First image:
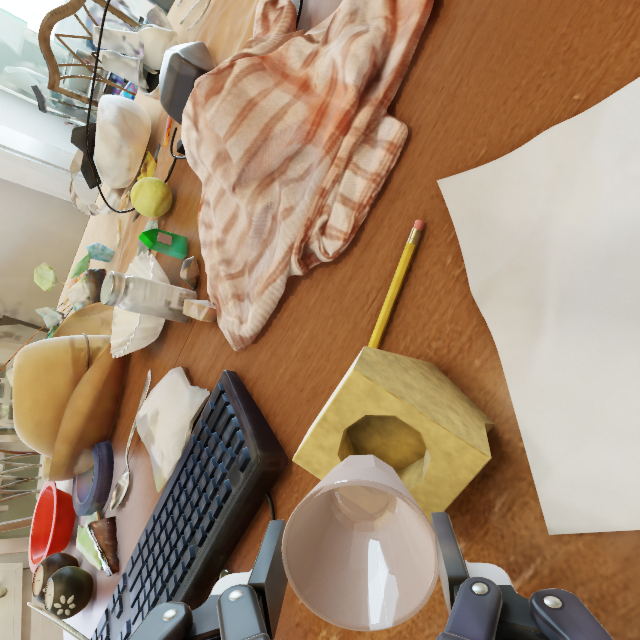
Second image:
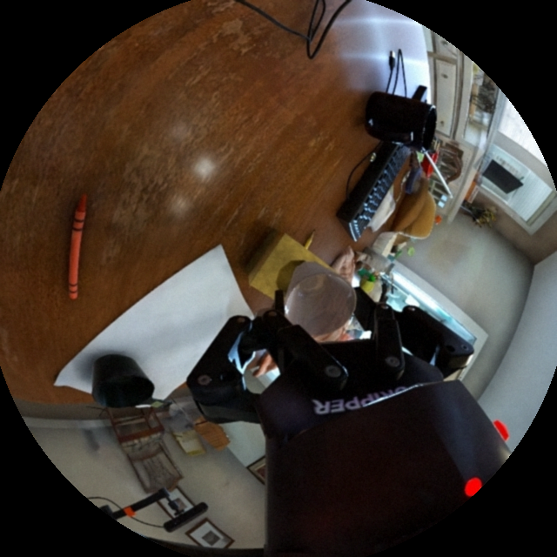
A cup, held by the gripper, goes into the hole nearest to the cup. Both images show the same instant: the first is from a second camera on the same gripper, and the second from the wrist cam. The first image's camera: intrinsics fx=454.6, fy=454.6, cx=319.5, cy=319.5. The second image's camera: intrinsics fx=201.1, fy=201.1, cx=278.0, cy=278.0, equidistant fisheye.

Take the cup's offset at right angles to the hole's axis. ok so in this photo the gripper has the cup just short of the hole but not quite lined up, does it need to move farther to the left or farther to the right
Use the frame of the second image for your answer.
farther to the left

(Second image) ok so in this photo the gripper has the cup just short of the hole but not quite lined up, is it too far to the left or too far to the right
too far to the right

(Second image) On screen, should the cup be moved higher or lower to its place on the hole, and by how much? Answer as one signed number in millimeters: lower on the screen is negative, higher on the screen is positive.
-8.5 mm

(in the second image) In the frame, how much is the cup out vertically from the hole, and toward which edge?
8.5 mm, toward the top edge

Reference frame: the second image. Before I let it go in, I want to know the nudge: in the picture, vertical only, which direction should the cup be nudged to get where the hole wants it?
Down

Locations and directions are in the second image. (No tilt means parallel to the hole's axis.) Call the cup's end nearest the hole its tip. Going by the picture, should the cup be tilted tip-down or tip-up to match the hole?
tip-down

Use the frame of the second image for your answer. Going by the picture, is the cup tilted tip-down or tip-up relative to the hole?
tip-up

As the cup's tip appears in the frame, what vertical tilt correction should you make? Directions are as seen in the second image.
Tip tilted down

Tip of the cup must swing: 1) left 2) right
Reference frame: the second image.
1

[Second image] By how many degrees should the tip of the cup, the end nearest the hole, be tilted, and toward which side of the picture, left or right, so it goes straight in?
7.6° to the left

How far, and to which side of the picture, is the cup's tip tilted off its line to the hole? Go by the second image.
7.6° to the right
